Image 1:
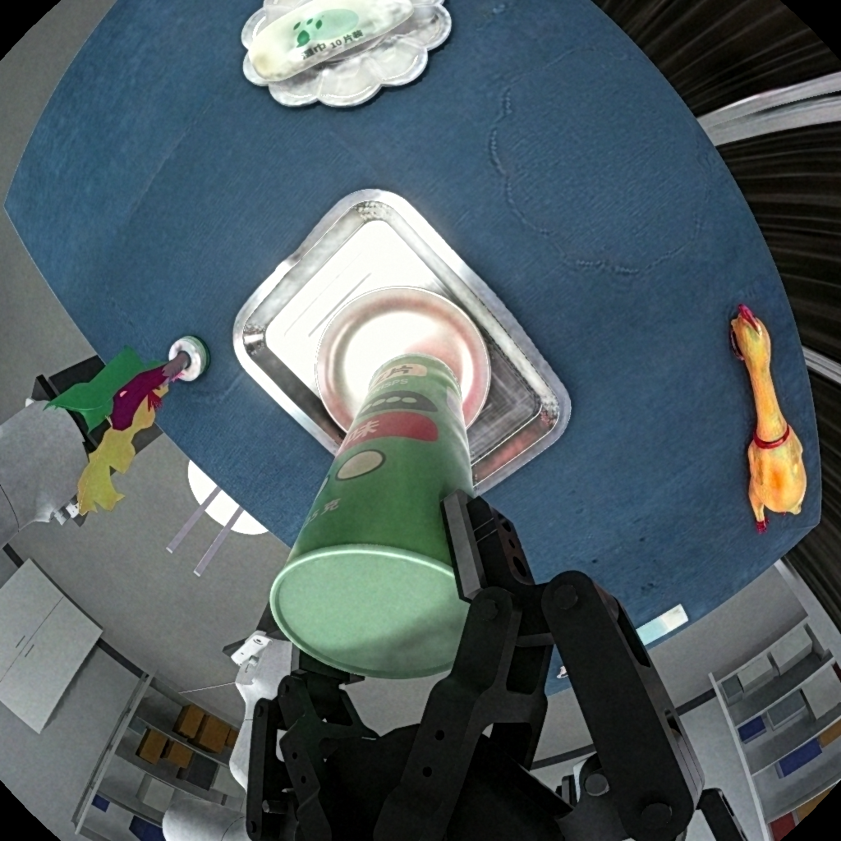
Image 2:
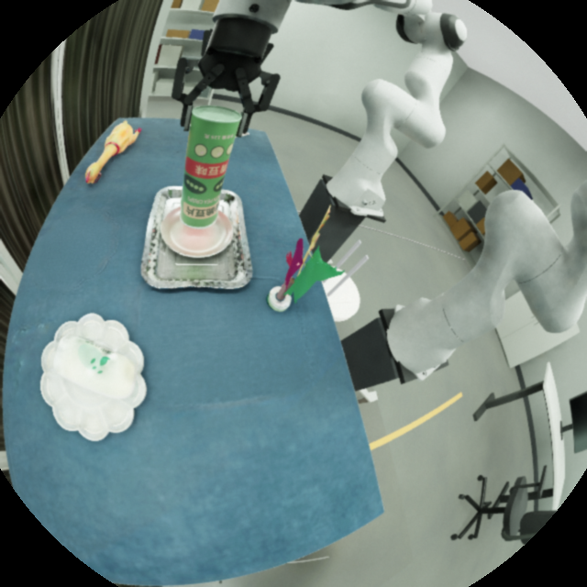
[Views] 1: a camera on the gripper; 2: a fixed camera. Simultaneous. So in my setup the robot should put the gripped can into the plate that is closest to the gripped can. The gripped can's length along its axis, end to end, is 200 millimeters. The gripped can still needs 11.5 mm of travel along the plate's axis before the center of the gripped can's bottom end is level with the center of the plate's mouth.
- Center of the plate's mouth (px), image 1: [400, 376]
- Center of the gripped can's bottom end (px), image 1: [415, 398]
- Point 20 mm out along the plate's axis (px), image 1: [397, 384]
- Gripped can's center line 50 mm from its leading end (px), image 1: [410, 426]
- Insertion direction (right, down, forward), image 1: [0.06, -0.42, 0.91]
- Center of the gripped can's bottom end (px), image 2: [198, 216]
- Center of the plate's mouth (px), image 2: [197, 227]
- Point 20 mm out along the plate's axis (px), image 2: [198, 219]
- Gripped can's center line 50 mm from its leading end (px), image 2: [201, 195]
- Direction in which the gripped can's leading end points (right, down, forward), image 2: [-0.37, 0.49, 0.79]
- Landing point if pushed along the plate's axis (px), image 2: [197, 220]
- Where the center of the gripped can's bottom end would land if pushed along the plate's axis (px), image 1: [416, 393]
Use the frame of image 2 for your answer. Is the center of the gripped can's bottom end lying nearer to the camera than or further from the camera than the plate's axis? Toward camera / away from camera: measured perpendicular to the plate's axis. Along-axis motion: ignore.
Further
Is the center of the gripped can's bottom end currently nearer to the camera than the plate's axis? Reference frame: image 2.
No
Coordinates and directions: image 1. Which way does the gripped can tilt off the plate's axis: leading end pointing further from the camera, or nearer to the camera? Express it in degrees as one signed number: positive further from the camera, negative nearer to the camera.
+1
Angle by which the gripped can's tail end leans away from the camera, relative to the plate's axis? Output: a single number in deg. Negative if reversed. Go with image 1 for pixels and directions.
-1
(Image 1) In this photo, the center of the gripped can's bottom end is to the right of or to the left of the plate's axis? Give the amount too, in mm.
Right, 15.4 mm
